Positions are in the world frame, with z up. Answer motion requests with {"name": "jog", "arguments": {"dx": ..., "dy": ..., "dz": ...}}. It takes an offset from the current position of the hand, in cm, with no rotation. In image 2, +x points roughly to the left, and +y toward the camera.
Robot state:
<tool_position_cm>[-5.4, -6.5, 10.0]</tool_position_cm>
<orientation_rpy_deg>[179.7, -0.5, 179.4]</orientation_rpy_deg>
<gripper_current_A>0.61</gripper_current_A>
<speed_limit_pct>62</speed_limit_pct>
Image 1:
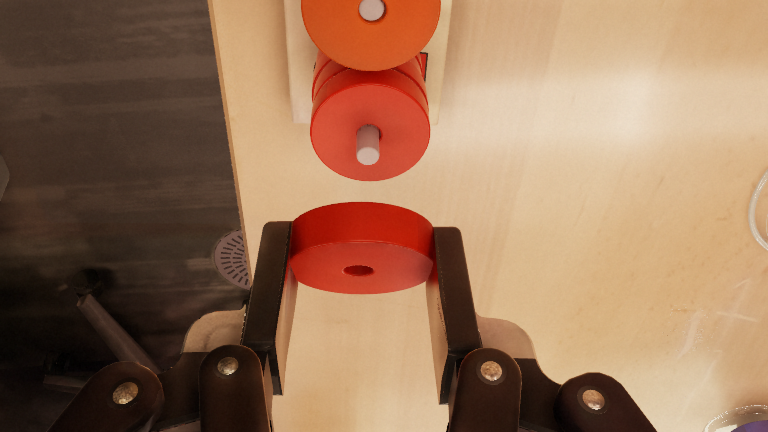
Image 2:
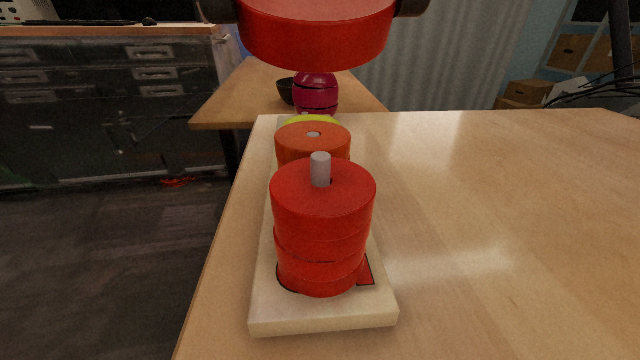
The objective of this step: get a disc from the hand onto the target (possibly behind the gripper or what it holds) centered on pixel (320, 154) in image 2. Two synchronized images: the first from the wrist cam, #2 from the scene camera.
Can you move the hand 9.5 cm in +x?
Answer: {"name": "jog", "arguments": {"dx": 9.5, "dy": 0.0, "dz": 0.0}}
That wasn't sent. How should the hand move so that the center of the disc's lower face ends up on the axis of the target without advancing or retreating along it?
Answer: {"name": "jog", "arguments": {"dx": -0.2, "dy": 0.2, "dz": 0.0}}
